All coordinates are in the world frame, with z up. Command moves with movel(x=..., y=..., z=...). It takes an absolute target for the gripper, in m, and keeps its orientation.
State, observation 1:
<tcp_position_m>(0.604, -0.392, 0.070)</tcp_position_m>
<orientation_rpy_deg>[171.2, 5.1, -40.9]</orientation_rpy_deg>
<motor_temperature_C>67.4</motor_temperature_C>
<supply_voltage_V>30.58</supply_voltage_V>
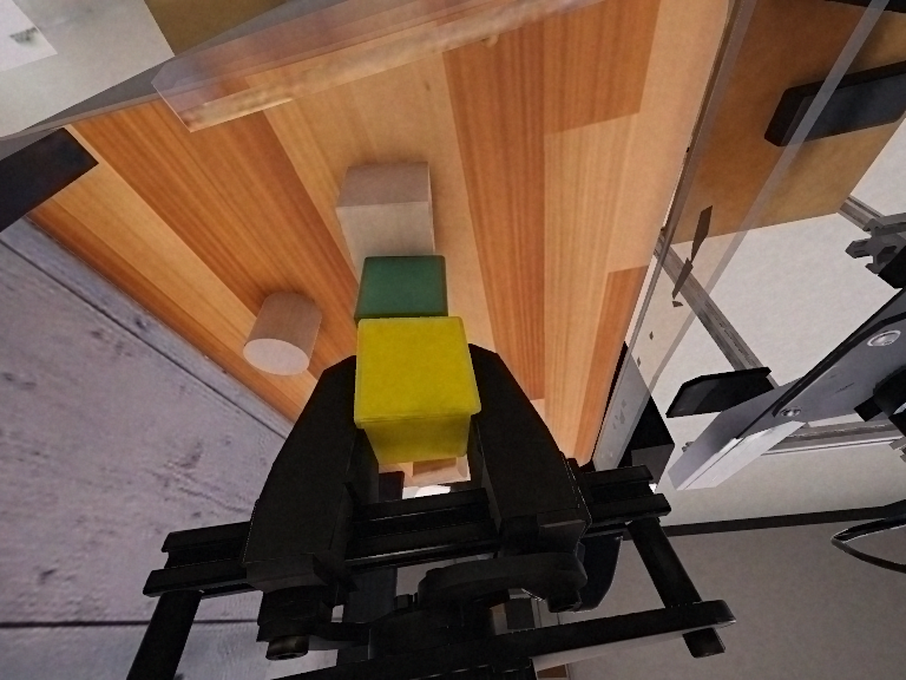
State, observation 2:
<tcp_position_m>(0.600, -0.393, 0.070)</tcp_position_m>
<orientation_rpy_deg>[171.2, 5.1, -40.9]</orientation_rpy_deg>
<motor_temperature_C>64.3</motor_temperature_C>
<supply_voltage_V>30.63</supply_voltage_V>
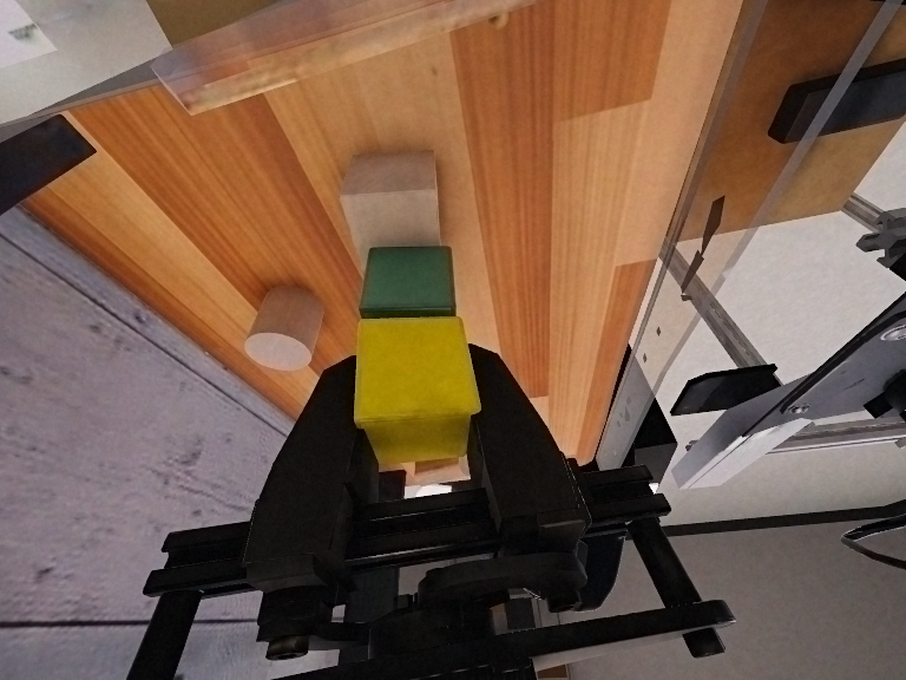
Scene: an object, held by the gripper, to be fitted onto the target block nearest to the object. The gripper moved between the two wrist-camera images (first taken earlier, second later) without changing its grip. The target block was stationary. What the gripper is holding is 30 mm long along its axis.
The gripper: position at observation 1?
(0.604, -0.392, 0.070)
